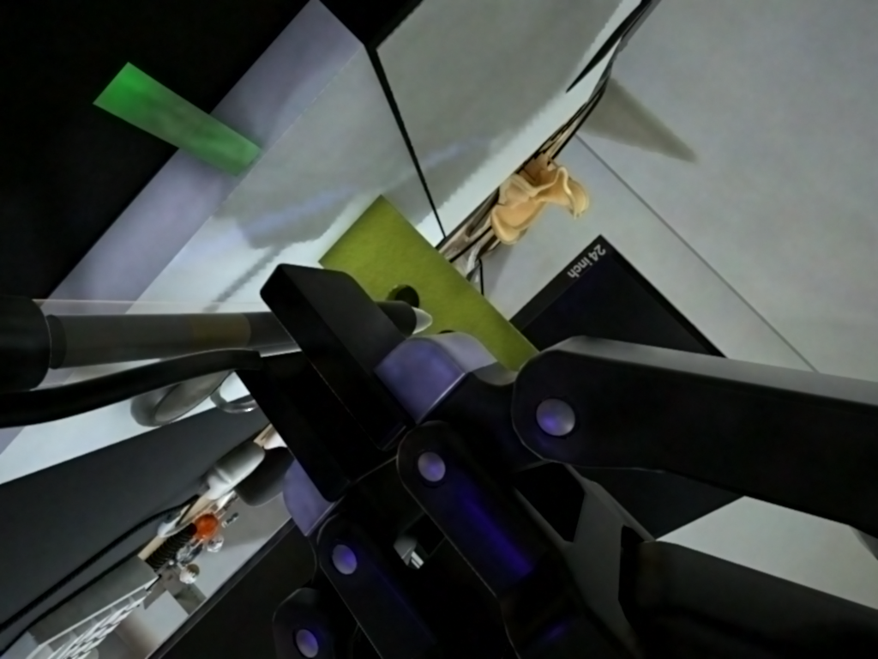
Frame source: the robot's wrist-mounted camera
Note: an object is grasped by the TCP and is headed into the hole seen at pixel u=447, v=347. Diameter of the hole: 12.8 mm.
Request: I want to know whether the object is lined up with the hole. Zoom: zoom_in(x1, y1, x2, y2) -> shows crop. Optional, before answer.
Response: zoom_in(350, 220, 500, 370)
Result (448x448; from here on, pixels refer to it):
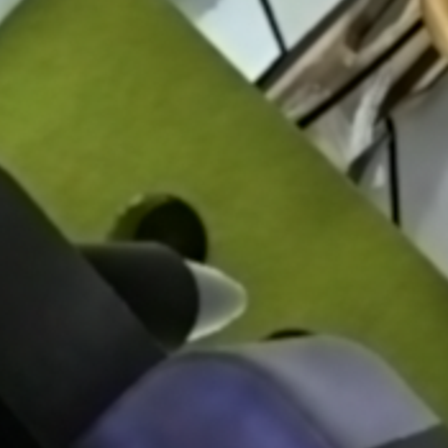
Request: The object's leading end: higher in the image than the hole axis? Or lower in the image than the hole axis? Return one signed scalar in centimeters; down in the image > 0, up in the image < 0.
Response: -1.0
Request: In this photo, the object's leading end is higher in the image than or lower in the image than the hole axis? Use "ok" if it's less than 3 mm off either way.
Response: higher
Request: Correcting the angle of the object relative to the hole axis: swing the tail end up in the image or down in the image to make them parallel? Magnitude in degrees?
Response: up, 0.2°
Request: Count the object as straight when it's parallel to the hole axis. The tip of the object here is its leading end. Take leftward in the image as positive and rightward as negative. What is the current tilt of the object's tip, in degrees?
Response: -19.5°
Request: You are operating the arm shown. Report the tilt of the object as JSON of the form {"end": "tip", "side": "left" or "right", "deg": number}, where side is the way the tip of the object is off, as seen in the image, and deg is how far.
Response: {"end": "tip", "side": "right", "deg": 19.5}
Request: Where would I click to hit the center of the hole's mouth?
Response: (292, 382)
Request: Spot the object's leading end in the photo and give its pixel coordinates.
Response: (232, 299)
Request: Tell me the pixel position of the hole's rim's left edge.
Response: (239, 381)
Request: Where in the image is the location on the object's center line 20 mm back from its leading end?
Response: (138, 304)
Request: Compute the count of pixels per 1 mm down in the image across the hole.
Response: 8.3
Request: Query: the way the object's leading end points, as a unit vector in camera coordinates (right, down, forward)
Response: [0.42, -0.04, 0.91]
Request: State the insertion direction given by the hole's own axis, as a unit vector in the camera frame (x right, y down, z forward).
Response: [0.09, -0.04, 0.99]
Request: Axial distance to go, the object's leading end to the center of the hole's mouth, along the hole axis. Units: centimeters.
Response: Unclear from nearly end-on: probably 1.2 to 2.8 cm. A look from the side would settle it.
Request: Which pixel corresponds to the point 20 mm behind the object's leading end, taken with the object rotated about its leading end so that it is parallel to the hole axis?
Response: (206, 303)
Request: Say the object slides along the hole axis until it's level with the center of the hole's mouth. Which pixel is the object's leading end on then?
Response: (246, 296)
